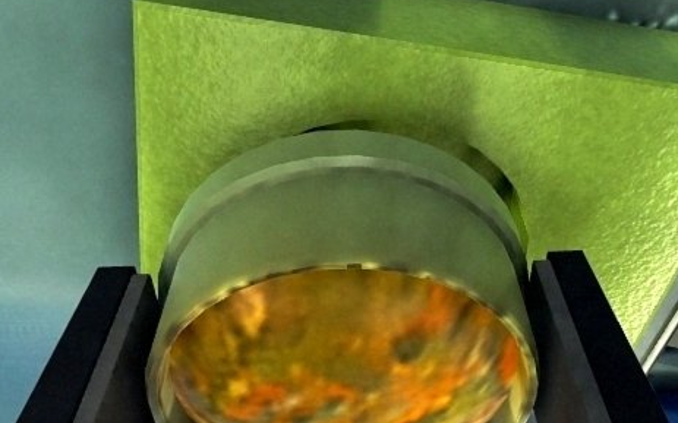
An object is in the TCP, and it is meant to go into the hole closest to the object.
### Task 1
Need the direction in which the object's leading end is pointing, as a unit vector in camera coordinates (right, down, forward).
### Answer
[-0.05, -0.53, 0.84]
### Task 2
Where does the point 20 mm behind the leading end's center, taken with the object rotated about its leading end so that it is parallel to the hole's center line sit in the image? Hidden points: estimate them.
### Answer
(344, 351)
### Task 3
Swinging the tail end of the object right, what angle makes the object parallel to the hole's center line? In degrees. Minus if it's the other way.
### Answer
-1
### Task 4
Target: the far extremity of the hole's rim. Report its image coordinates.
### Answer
(369, 357)
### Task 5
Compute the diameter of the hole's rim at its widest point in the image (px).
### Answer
316
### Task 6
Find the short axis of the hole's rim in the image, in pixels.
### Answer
236
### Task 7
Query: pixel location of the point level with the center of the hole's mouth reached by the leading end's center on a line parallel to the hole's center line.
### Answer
(347, 230)
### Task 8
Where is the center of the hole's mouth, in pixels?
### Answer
(371, 254)
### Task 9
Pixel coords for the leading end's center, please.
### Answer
(346, 273)
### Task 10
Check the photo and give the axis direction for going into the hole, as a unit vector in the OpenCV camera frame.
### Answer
[-0.03, -0.54, 0.84]
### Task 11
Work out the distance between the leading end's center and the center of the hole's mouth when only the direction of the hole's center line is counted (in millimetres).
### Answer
13.8
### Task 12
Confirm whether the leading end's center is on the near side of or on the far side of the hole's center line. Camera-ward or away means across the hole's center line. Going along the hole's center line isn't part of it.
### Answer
near side
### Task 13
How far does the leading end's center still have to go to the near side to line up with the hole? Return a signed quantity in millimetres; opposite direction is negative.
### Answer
-7.3
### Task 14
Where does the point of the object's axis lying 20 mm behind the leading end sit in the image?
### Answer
(346, 351)
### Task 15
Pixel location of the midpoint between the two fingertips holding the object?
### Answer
(346, 315)
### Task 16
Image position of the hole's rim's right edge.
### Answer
(527, 253)
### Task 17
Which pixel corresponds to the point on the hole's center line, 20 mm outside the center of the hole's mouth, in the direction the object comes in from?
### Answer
(372, 320)
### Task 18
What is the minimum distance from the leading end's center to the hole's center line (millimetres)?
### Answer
9.1
